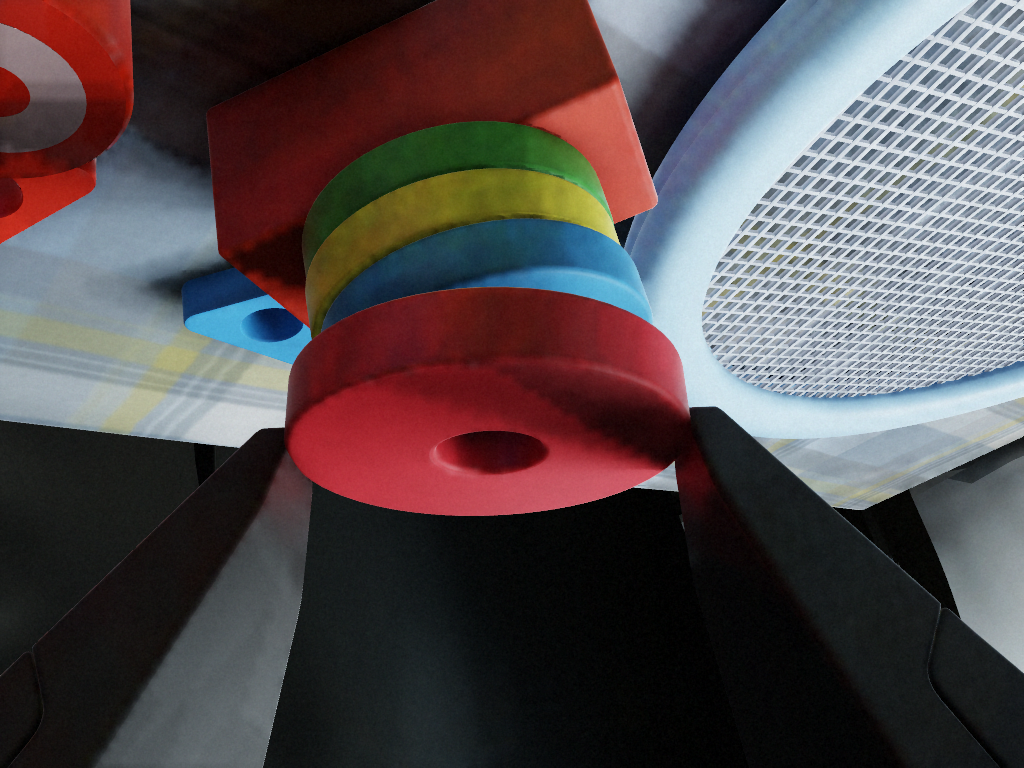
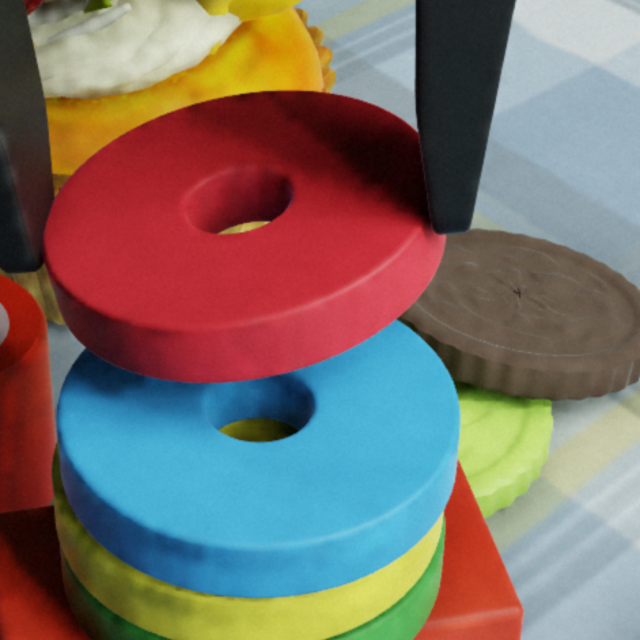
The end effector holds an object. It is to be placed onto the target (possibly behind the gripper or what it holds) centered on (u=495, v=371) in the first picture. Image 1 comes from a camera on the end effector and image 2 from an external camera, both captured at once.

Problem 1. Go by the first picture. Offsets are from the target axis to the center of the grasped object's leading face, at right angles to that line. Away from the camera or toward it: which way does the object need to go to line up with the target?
away
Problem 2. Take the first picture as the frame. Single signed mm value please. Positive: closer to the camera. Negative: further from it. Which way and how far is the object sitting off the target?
13.8
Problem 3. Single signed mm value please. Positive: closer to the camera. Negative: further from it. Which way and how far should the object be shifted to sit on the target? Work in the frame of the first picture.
-13.8
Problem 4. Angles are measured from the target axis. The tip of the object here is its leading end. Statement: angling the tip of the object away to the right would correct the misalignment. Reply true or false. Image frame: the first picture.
false
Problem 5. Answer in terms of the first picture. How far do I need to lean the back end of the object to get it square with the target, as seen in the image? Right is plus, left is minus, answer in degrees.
11°
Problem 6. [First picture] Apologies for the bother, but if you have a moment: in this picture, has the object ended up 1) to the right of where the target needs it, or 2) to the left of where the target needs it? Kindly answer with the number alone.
2
